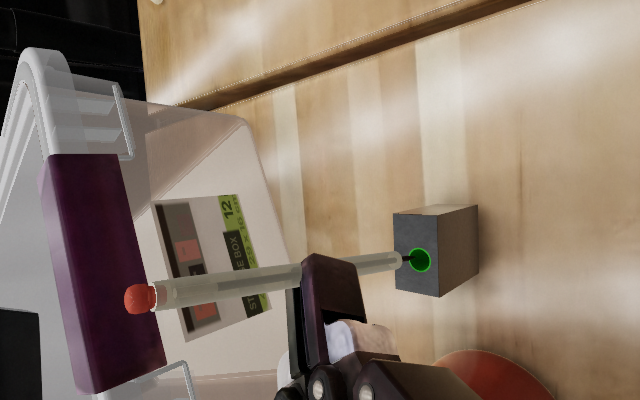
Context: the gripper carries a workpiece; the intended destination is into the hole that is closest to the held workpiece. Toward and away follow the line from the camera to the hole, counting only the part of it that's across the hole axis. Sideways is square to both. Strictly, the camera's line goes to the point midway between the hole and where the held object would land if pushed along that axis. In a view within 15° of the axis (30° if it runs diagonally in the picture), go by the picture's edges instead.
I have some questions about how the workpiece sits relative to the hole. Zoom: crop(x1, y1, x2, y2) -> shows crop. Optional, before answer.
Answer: crop(360, 210, 460, 310)
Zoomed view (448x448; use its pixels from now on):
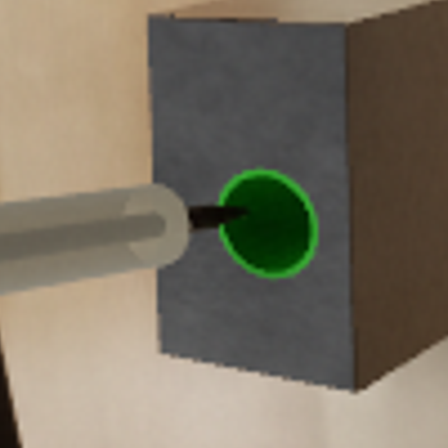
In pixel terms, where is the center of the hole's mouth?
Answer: x=266, y=223
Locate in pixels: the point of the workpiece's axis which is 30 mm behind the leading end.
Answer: x=66, y=238
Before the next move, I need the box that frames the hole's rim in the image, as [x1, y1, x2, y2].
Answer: [222, 175, 311, 272]
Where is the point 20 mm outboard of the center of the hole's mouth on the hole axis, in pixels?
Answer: x=166, y=266
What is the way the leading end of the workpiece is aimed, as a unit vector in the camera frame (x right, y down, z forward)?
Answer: [0.74, 0.02, 0.68]
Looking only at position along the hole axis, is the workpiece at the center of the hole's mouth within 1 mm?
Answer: yes
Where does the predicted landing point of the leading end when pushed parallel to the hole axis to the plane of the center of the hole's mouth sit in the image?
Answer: x=247, y=210
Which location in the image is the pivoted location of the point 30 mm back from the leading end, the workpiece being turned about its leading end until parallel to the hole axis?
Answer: x=87, y=275
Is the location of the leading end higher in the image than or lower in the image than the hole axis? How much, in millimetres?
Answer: higher, 2.0 mm
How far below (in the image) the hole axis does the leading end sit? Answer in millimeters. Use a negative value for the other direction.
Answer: -2.0
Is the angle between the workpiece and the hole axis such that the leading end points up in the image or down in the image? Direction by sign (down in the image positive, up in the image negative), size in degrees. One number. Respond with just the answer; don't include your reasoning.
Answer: +8
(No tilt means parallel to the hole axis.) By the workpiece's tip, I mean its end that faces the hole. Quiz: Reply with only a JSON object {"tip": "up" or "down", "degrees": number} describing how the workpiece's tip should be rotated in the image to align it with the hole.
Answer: {"tip": "up", "degrees": 8}
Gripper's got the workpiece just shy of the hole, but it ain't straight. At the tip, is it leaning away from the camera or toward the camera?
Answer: Toward
